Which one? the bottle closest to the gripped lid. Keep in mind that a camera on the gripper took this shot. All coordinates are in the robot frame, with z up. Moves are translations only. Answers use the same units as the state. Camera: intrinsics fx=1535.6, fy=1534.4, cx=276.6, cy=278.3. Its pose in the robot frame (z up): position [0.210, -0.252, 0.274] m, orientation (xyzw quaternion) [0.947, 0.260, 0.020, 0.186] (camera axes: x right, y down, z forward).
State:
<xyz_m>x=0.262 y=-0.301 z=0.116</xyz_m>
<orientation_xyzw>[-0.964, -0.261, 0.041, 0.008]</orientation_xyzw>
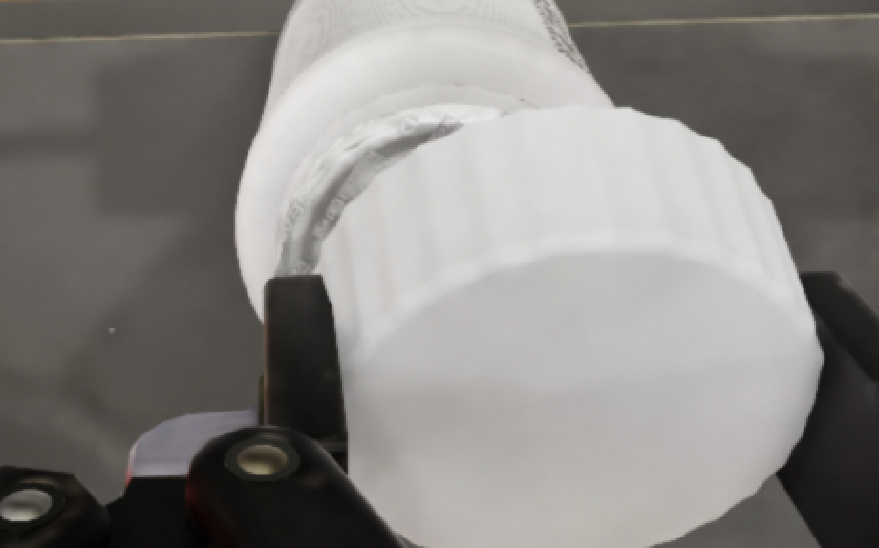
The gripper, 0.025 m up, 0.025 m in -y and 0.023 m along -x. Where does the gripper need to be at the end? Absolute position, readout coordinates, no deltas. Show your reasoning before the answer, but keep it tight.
Now at x=0.262 y=-0.301 z=0.116
Move by x=-0.023 y=-0.025 z=0.025
x: 0.262 - 0.023 = 0.239
y: -0.301 - 0.025 = -0.326
z: 0.116 + 0.025 = 0.141
=> x=0.239 y=-0.326 z=0.141

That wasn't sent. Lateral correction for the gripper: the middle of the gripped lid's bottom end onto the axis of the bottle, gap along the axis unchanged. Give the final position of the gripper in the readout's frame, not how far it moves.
x=0.255 y=-0.308 z=0.116
